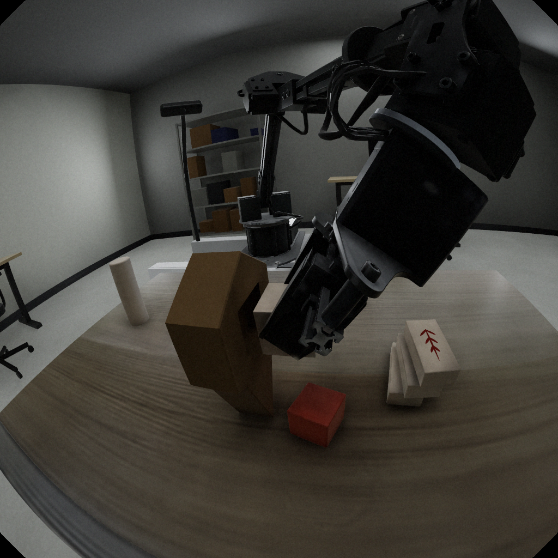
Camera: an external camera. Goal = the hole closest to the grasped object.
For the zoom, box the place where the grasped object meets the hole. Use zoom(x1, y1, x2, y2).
zoom(190, 260, 370, 440)
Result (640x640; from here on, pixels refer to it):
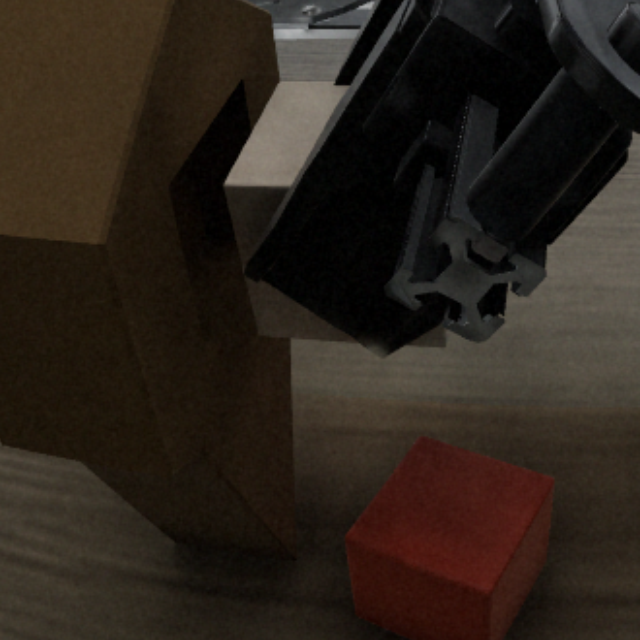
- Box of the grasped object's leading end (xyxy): [221, 80, 304, 336]
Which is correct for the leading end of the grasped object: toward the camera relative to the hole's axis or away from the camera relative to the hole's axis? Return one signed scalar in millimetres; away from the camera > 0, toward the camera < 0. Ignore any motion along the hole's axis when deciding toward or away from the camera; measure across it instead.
+5.4
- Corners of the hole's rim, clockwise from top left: [242, 77], [269, 243], [210, 368], [168, 186]
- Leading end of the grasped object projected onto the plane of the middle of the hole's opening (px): [239, 204]
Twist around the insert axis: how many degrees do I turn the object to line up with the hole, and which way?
3°, clockwise
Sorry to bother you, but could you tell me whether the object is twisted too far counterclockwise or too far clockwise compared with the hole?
Counterclockwise
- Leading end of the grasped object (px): [268, 206]
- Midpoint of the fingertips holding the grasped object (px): [345, 233]
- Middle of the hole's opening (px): [226, 219]
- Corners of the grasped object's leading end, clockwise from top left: [278, 80], [304, 223], [258, 336], [221, 184]
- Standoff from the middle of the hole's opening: 4.8 mm
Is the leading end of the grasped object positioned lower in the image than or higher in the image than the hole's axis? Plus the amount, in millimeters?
Higher, 2.3 mm
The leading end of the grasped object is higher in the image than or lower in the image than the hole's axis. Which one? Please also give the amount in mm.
Higher, 2.3 mm
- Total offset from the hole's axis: 5.9 mm
